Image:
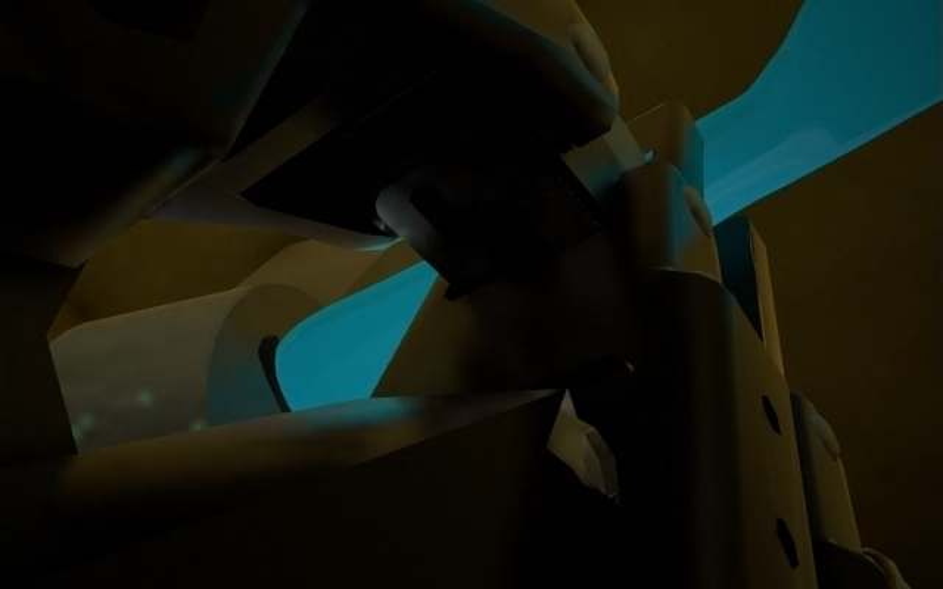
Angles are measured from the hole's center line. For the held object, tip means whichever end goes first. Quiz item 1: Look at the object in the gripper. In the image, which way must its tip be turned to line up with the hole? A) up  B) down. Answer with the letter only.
A
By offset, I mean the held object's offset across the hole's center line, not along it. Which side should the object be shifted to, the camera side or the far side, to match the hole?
The far side, 2 mm.
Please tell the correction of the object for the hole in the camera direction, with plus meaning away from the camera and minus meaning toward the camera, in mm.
+2 mm
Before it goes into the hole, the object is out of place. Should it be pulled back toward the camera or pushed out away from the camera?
Pushed out
